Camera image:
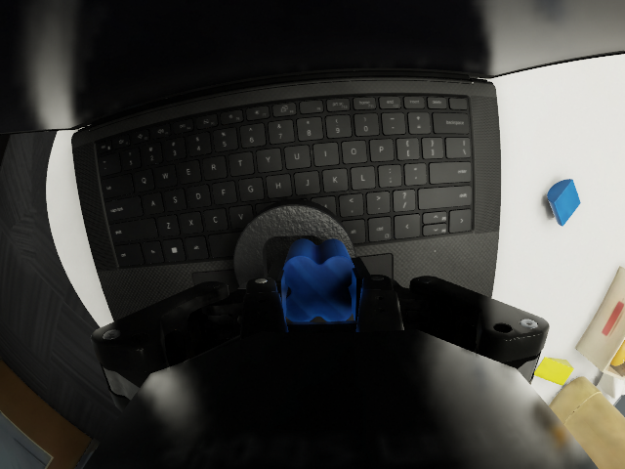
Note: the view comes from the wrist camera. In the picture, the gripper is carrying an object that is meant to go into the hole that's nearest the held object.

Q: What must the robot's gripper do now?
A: Tilt the object's back end 4.8 degrees away from the viewer, pivoting on its leading end. Shift the object 14 mm to the left. Then slide it straight in.
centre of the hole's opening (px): [294, 266]
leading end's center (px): [317, 266]
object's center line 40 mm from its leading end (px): [319, 290]
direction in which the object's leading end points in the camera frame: [0.00, -0.18, 0.98]
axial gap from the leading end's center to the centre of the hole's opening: 4 mm
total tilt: 5.0 degrees
